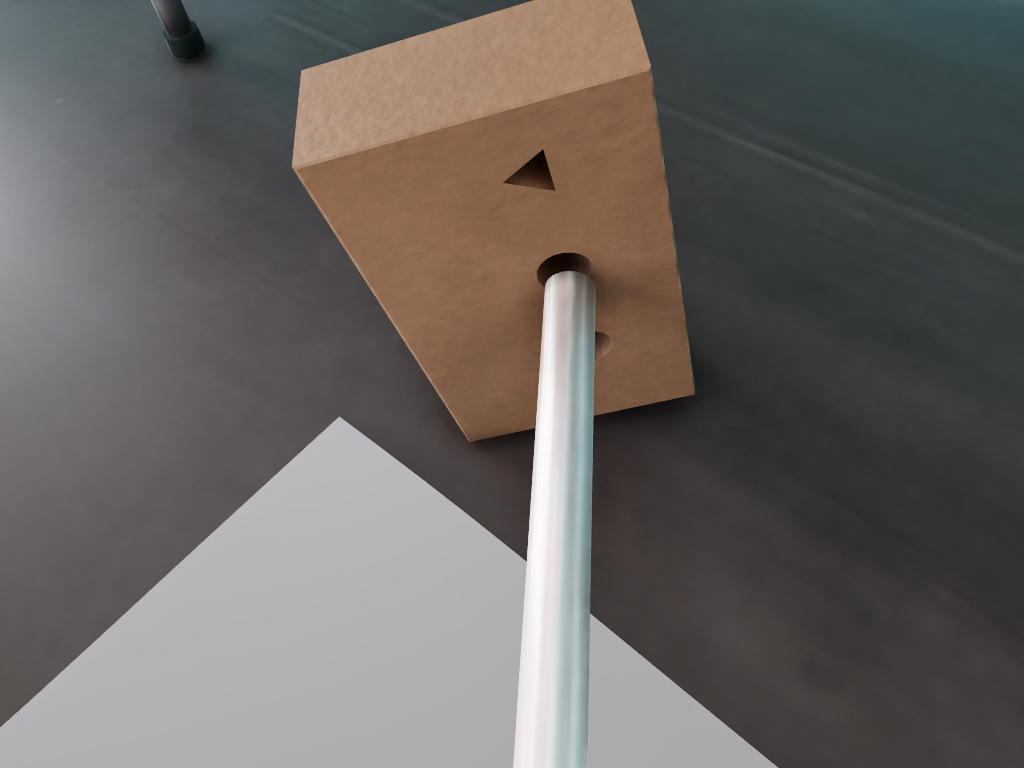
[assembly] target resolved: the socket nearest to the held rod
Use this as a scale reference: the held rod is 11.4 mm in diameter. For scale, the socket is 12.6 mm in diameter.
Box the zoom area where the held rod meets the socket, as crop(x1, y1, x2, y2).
crop(430, 220, 660, 450)
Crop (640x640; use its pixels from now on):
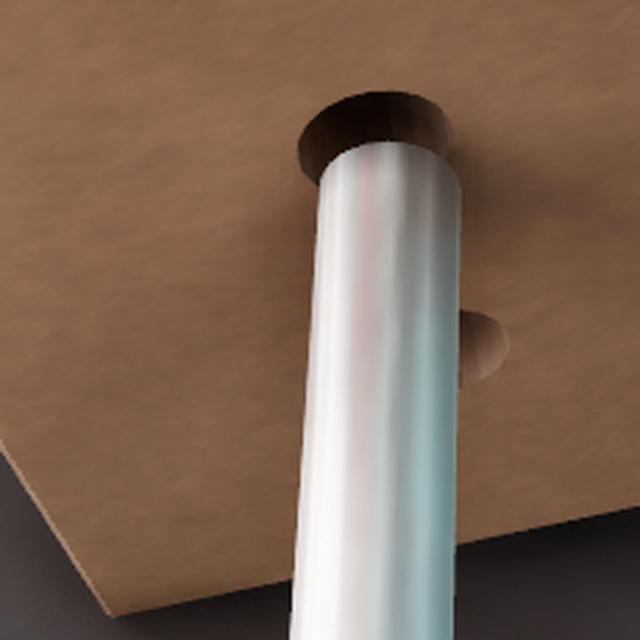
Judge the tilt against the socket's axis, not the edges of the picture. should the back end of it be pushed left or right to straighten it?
right
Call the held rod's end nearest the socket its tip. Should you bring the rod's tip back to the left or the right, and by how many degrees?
The left, 9°
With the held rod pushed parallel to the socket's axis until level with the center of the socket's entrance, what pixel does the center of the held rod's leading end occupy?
(387, 176)
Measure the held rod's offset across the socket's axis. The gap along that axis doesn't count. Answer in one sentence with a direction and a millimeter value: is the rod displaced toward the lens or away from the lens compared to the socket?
It is displaced 4.1 mm away from the lens.
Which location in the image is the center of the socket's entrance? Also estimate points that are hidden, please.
(375, 145)
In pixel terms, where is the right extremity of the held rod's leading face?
(460, 185)
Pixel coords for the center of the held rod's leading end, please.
(390, 189)
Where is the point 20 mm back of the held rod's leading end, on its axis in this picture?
(381, 384)
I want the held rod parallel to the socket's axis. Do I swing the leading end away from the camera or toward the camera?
Toward
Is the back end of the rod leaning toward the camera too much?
Yes
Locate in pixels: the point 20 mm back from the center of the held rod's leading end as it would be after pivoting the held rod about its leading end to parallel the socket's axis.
(423, 387)
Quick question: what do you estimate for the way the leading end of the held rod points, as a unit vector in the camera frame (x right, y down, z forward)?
[0.07, -0.81, 0.58]
